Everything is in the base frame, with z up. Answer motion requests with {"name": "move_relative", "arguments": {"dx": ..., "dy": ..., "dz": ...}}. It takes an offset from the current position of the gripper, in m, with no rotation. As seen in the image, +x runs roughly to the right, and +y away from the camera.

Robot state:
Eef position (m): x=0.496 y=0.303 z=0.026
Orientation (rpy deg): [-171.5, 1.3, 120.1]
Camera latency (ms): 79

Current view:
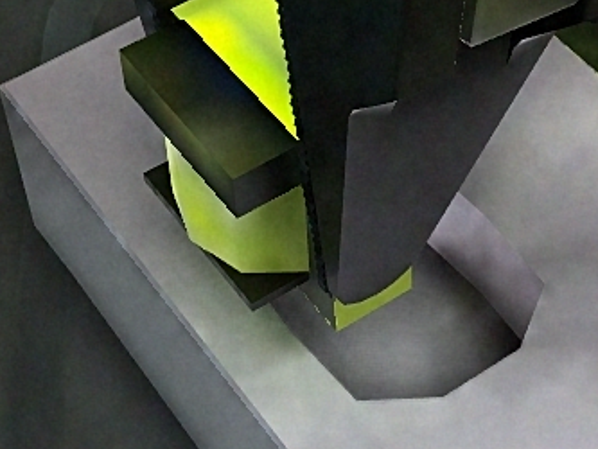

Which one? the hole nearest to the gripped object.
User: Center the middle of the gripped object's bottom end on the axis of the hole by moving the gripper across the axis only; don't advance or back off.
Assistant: {"name": "move_relative", "arguments": {"dx": 0.008, "dy": -0.004, "dz": 0.000}}
